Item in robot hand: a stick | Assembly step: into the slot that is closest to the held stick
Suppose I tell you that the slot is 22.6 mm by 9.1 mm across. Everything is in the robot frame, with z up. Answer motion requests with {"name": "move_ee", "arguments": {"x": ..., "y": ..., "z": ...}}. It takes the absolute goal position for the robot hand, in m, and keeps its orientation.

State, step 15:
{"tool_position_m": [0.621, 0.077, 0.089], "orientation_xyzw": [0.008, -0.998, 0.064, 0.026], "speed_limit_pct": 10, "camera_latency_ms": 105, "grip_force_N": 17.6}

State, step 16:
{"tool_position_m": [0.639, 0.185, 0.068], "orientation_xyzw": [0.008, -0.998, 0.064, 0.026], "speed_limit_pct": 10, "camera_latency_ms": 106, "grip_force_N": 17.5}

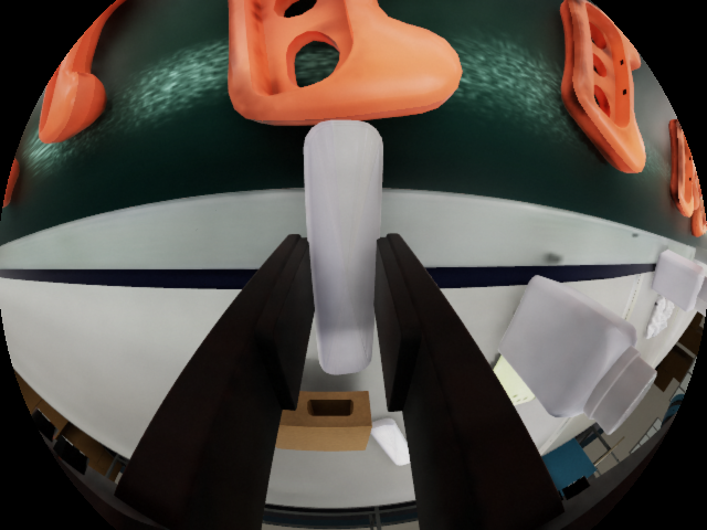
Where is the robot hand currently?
[0.639, 0.185, 0.068]

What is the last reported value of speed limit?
10%
